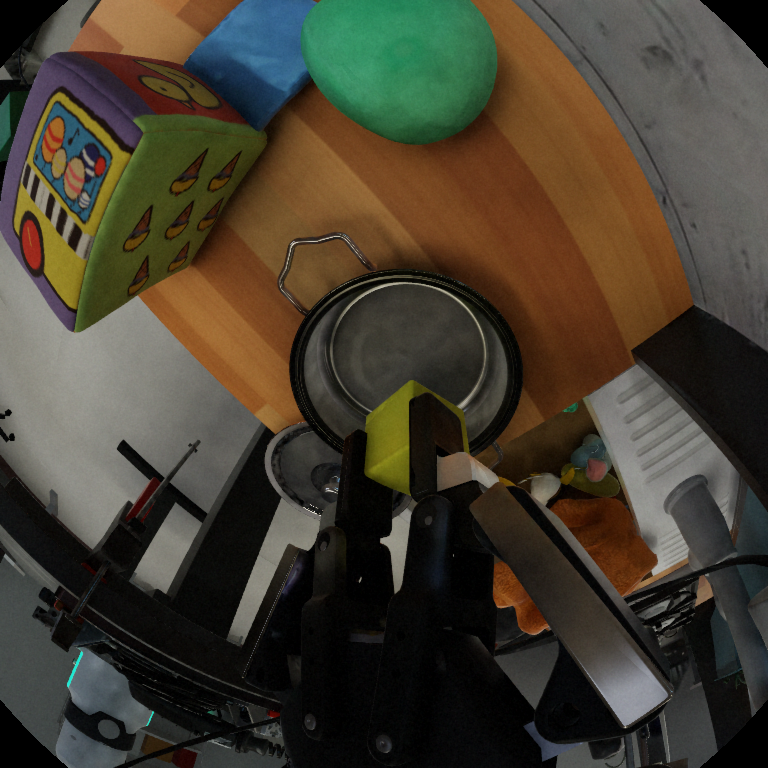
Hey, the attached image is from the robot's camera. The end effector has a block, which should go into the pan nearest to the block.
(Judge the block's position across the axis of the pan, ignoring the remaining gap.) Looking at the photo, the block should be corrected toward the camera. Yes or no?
Yes
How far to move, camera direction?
6 mm toward the camera.
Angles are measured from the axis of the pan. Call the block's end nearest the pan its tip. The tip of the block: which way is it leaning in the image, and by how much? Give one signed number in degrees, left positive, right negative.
5°
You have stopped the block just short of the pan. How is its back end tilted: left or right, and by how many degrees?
Right, 5°
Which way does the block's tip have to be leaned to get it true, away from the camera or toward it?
Away
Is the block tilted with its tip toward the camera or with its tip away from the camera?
It's tilted 15° with its tip toward the camera.
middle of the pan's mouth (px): [404, 389]
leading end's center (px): [414, 412]
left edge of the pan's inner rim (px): [293, 379]
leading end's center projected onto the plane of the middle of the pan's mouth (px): [415, 402]
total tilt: 15°
